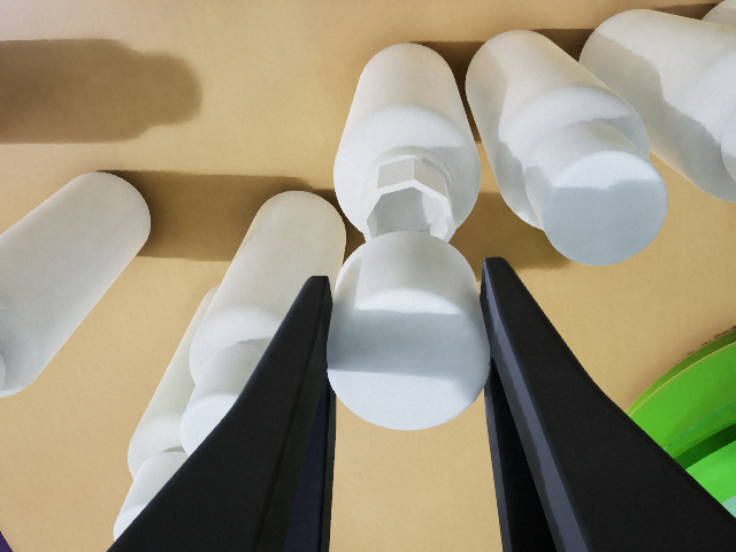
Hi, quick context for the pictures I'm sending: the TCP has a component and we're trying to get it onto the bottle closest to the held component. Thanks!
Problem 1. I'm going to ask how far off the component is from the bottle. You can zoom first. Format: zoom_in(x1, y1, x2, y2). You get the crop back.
zoom_in(260, 130, 540, 410)
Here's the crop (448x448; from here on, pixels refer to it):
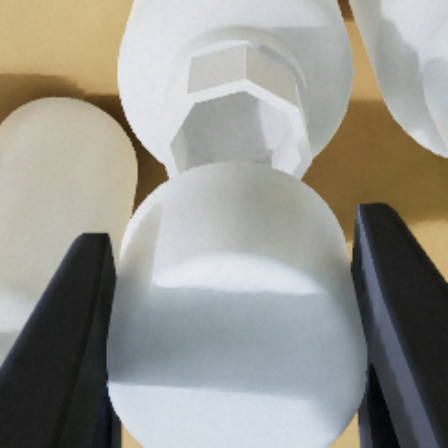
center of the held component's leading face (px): (233, 265)
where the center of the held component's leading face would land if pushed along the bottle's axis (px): (233, 173)
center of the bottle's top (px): (235, 152)
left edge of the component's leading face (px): (119, 266)
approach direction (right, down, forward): [0.05, -0.45, 0.89]
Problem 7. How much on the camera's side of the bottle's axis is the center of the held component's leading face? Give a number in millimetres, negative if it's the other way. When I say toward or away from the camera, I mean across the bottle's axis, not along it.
-3.0
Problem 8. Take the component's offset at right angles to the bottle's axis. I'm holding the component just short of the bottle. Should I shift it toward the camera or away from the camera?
I should shift it toward the camera.
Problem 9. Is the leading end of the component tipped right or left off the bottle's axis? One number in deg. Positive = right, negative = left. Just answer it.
-1
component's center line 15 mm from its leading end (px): (234, 334)
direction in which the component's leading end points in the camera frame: [0.04, -0.43, 0.90]
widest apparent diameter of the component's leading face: 228 px
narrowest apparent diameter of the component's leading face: 201 px
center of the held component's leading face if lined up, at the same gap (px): (236, 241)
